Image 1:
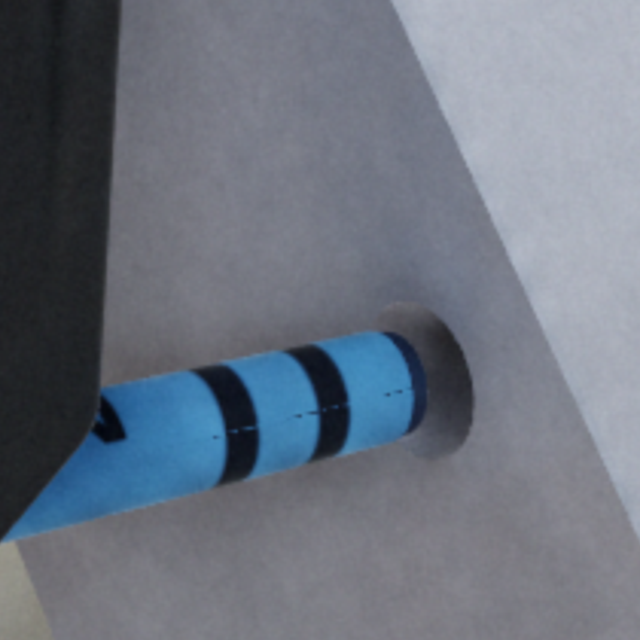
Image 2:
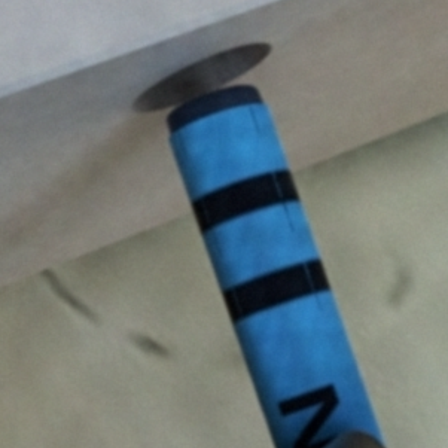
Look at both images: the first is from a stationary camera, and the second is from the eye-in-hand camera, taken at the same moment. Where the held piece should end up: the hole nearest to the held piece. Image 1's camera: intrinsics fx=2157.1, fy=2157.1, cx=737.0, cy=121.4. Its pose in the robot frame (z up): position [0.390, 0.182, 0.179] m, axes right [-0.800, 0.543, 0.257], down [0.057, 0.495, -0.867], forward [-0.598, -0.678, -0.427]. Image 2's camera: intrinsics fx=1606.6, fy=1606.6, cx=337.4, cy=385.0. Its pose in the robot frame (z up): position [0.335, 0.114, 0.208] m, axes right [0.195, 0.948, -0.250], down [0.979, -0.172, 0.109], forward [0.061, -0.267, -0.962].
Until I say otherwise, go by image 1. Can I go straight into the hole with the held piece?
No. Tilt the held piece's rear end 4.6° down in the image and 2.4° toward the camera, pivoting on its leading end. Then push it straight in.

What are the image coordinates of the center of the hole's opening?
[418, 381]

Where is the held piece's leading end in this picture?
[399, 382]

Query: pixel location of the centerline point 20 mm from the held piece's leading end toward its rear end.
[142, 442]

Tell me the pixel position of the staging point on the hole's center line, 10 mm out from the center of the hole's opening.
[304, 419]

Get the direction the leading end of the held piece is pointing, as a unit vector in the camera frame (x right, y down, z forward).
[0.70, -0.11, 0.70]

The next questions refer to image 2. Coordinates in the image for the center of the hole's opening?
[201, 78]

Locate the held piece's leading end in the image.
[210, 100]

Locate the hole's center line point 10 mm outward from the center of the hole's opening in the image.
[256, 199]

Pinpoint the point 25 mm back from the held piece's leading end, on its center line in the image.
[319, 415]

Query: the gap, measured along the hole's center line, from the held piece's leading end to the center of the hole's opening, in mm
1.9 mm

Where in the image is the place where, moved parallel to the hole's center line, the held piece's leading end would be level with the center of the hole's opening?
[200, 77]

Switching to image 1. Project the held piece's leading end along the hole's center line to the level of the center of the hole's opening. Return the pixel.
[420, 375]

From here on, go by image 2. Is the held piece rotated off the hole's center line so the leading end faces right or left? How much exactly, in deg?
right, 5.2°

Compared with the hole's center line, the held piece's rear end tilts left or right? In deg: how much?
left, 5.2°

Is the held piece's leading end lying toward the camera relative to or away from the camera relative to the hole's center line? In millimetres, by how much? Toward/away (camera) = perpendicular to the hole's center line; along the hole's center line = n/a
toward, 0.6 mm
